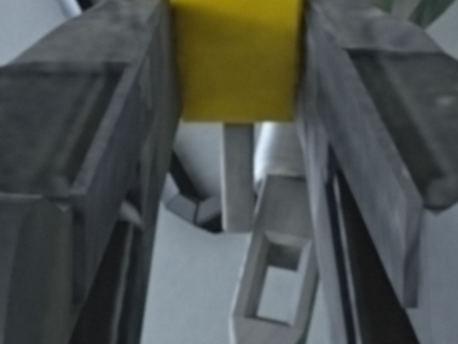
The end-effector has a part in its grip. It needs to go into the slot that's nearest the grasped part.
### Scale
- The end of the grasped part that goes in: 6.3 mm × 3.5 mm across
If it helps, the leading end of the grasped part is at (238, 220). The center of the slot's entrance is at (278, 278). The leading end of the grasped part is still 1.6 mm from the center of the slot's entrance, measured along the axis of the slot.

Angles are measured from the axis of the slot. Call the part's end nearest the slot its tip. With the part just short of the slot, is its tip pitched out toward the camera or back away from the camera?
Out toward the camera
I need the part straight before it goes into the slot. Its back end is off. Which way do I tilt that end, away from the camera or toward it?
Toward the camera.
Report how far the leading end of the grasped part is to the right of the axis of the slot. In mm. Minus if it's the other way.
-4.8
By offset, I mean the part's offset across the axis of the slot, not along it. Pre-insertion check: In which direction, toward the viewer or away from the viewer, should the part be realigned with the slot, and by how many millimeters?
Toward the viewer, 6.4 mm
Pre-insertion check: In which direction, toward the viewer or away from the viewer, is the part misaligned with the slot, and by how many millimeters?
Away from the viewer, 6.4 mm
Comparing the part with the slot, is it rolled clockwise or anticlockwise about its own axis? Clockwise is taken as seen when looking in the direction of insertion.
Anticlockwise
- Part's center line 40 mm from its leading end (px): (236, 5)
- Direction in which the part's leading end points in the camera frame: [-0.01, 0.56, 0.83]
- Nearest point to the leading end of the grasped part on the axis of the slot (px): (278, 272)
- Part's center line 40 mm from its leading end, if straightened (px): (239, 34)
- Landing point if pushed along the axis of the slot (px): (238, 226)
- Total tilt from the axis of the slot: 5°
